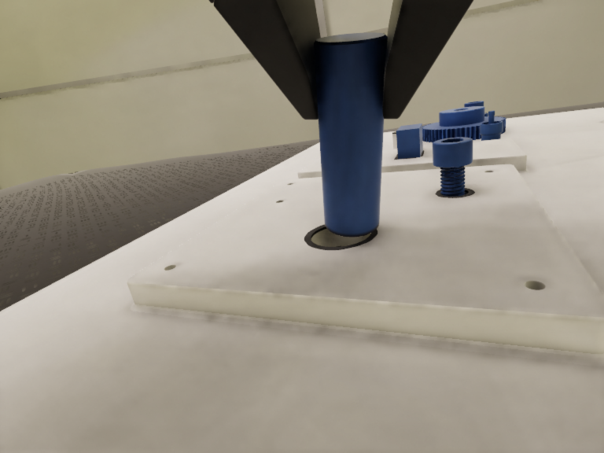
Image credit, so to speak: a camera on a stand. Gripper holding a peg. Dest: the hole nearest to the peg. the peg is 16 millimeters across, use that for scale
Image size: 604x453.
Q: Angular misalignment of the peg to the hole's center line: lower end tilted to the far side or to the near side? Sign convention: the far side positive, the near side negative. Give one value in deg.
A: 13
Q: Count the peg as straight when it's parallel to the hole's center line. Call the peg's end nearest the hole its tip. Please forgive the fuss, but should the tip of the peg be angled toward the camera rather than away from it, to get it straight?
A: Yes
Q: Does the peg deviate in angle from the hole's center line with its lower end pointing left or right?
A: Left
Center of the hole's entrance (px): (340, 234)
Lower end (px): (351, 222)
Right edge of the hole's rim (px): (371, 230)
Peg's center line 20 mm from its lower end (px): (351, 159)
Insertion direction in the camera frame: [0.16, 0.93, 0.34]
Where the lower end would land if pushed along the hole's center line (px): (352, 233)
